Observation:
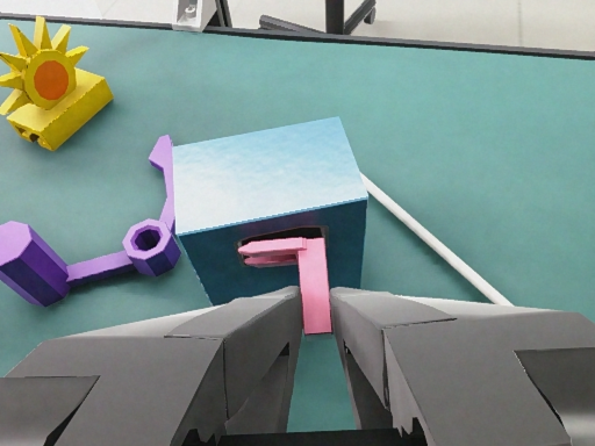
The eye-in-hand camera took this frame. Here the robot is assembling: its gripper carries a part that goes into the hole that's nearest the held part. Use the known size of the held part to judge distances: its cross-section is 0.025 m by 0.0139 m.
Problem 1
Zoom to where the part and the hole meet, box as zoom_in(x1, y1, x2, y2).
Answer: zoom_in(180, 150, 370, 340)
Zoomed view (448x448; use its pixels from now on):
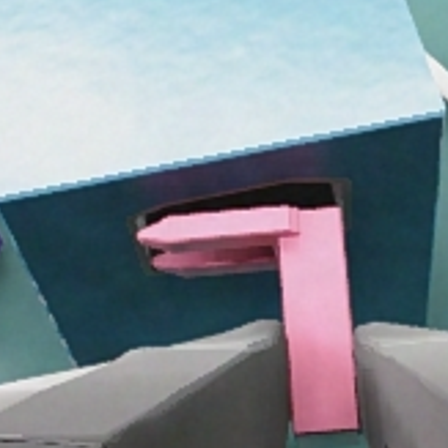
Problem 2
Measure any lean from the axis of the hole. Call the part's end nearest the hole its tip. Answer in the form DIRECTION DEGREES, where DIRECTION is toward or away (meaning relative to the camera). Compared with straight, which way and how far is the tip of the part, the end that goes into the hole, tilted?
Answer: toward 12
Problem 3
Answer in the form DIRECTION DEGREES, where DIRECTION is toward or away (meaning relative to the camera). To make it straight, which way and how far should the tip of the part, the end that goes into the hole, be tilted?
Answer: away 12
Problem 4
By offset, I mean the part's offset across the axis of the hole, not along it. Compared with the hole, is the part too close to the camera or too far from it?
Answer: Too close
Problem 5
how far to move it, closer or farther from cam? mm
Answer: farther, 5.3 mm
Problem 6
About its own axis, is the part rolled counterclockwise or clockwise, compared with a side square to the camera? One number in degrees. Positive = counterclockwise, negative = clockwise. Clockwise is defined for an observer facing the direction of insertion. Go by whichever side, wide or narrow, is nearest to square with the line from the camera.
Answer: +5
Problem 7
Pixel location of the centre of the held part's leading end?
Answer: [243, 230]
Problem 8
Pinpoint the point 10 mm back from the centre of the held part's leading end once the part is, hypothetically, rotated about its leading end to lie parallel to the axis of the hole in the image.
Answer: [257, 296]
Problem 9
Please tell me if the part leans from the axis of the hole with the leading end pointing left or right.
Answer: right
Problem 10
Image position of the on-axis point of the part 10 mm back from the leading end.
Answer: [247, 305]
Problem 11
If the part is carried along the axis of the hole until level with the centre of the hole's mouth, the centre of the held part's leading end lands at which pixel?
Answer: [237, 204]
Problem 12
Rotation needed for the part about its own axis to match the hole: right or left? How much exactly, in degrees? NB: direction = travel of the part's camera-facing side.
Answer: 2° right
